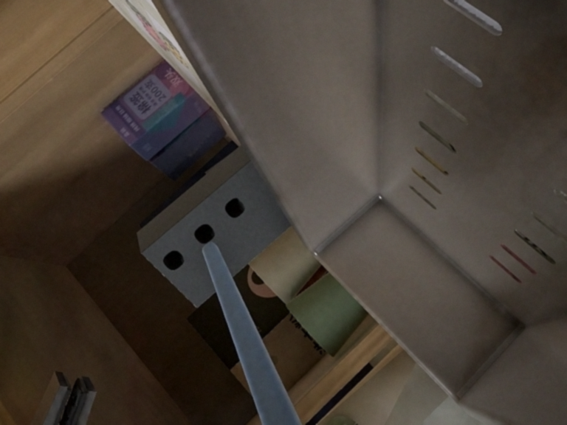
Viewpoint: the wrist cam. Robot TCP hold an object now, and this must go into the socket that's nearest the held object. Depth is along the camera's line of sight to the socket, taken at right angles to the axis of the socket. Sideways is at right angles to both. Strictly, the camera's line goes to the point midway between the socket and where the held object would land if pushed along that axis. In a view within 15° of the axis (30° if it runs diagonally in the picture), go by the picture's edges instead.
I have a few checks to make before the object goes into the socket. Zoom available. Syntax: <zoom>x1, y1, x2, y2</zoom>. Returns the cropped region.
<zoom>130, 180, 240, 290</zoom>
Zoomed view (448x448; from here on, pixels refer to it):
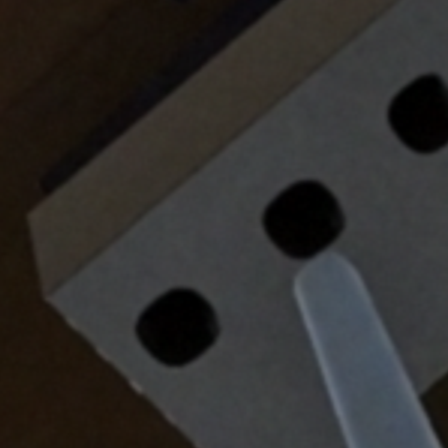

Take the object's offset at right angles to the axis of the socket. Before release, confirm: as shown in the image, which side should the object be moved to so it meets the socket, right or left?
Right

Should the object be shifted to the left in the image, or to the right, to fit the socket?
It should be shifted to the right.

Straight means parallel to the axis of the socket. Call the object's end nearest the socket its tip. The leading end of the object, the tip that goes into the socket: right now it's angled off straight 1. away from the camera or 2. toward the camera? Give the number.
2

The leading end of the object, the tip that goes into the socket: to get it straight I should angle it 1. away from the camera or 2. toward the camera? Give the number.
1

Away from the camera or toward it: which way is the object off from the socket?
toward

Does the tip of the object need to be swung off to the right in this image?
No.

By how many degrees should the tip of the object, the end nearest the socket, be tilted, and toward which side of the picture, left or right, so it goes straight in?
4° to the left
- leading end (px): [325, 278]
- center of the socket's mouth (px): [304, 220]
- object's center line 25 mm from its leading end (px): [386, 427]
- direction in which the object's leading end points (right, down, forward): [-0.31, -0.35, 0.89]
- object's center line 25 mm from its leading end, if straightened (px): [396, 399]
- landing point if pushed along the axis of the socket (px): [273, 190]
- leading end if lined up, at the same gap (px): [360, 310]
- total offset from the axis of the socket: 4.2 mm
